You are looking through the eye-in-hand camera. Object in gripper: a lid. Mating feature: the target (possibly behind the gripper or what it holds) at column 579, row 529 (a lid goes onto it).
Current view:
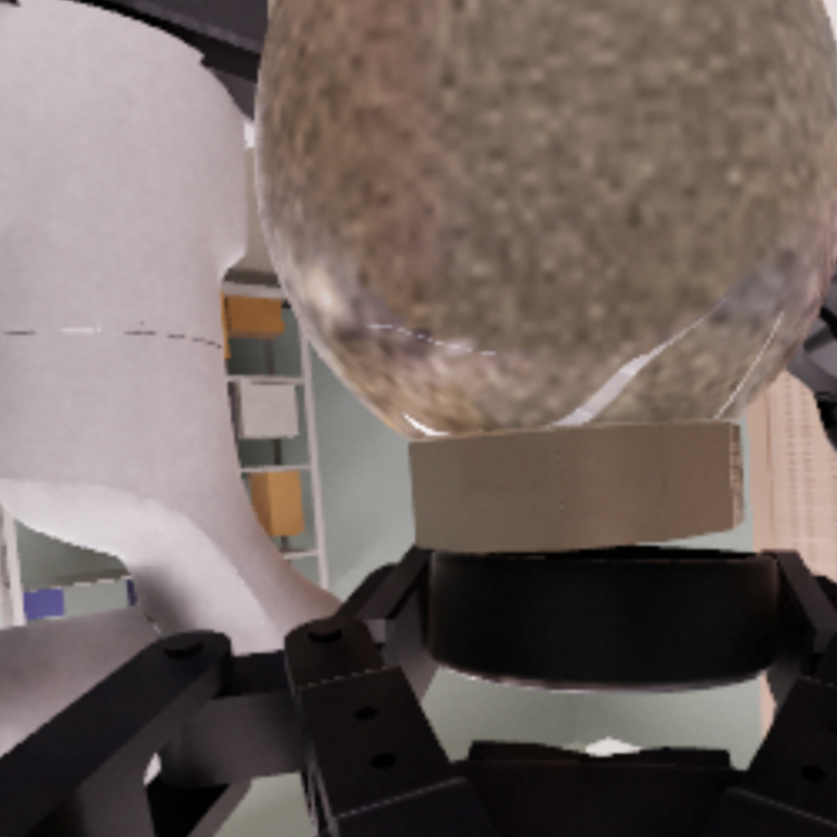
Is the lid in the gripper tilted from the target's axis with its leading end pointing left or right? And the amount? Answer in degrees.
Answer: Right, 5 deg

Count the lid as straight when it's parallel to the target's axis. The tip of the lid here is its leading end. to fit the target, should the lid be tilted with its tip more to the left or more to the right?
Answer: left

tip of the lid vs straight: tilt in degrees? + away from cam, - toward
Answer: +5°

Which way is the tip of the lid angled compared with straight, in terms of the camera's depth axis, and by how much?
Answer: Away from the camera, 5°

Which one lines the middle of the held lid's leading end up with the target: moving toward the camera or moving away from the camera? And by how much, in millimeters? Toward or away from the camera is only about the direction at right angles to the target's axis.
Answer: Can't tell exactly from this view: somewhere between 32.0 mm toward and 7.0 mm toward. I'd look again from closer, or from another side.
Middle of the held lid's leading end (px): [603, 550]
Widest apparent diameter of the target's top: 329 px
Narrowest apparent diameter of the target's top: 33 px
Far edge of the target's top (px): [581, 516]
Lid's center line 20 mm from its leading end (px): [601, 653]
